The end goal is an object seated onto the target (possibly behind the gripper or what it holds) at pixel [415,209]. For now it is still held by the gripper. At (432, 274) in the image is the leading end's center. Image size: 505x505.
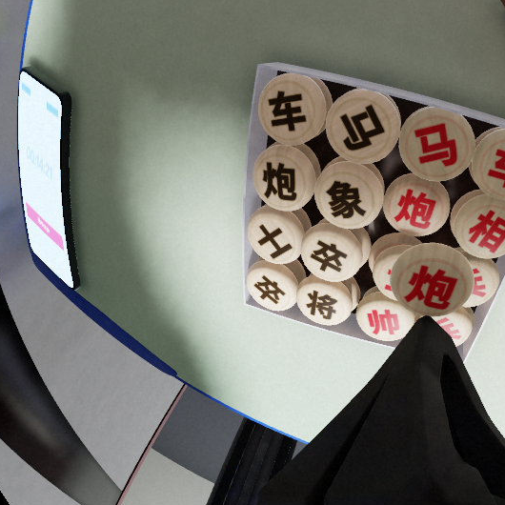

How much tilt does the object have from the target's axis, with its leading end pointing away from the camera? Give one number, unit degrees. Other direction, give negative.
0
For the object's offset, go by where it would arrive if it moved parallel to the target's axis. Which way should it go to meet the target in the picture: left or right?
Left
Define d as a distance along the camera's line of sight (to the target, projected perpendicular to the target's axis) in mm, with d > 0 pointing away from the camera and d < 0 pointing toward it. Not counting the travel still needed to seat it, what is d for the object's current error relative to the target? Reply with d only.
8.9
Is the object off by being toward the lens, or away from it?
Away from the lens, 8.9 mm.
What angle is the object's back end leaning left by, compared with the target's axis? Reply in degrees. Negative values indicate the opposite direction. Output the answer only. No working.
0
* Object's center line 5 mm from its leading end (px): (431, 282)
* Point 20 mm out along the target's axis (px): (411, 233)
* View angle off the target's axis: 24 degrees
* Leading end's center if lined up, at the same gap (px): (408, 247)
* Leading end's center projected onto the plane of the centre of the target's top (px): (434, 232)
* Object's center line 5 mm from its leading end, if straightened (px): (431, 282)
